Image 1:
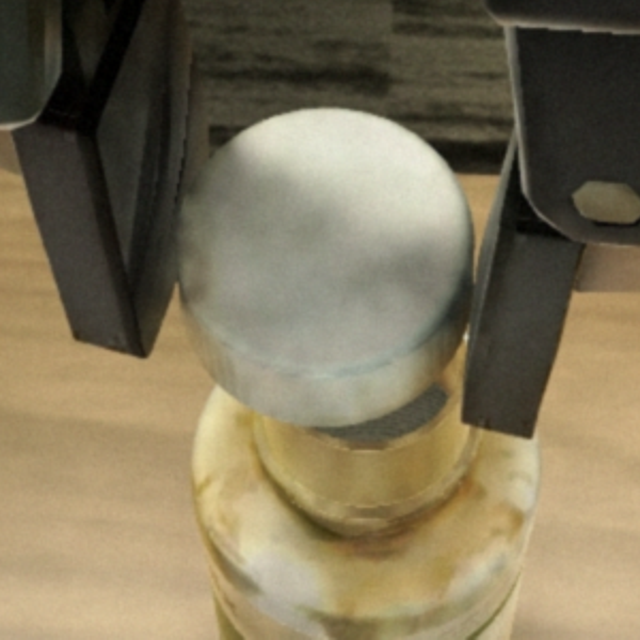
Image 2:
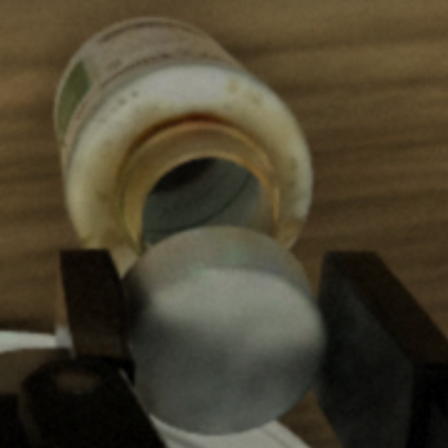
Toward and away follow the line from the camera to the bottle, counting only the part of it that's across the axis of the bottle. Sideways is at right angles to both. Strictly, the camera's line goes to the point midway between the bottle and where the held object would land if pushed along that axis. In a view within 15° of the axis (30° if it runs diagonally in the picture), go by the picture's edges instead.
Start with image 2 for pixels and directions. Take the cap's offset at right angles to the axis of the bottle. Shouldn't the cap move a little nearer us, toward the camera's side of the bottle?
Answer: Yes

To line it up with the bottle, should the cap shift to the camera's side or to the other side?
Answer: the camera's side

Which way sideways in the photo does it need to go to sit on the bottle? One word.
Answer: right

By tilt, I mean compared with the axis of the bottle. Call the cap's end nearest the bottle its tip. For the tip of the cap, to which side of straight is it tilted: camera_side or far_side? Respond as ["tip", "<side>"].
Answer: ["tip", "camera_side"]

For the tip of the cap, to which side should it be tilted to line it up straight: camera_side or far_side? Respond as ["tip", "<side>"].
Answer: ["tip", "far_side"]
